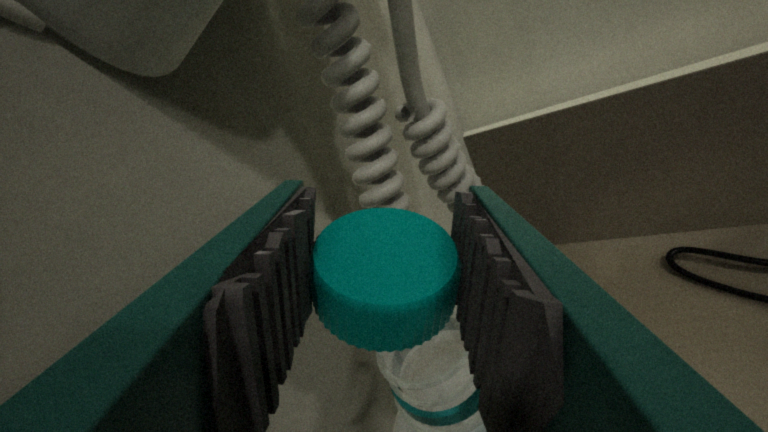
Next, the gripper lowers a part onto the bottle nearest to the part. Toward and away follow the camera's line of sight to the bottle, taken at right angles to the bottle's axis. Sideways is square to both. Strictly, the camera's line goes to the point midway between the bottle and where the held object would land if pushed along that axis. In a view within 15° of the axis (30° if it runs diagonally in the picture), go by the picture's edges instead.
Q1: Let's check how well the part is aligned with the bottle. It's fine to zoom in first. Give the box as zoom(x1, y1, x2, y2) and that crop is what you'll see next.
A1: zoom(230, 152, 510, 432)
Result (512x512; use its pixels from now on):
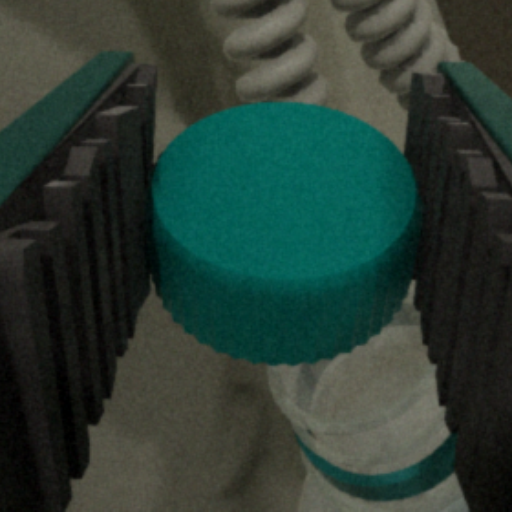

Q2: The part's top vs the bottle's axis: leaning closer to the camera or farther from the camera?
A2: closer

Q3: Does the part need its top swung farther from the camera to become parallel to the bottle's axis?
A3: yes

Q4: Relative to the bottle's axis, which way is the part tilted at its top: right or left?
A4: right

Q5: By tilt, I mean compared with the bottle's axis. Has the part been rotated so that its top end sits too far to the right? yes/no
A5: yes

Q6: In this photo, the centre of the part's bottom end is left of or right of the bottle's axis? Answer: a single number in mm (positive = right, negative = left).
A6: -2

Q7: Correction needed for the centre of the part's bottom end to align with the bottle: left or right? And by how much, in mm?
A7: right, 2 mm

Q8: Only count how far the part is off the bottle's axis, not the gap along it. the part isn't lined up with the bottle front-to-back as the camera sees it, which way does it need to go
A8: back, away from the camera

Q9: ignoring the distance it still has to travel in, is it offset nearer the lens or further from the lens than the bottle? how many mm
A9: nearer the lens, 3 mm
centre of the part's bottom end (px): (281, 249)
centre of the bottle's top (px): (352, 336)
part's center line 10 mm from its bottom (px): (283, 189)
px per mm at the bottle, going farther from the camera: 5.4
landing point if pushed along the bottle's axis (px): (348, 356)
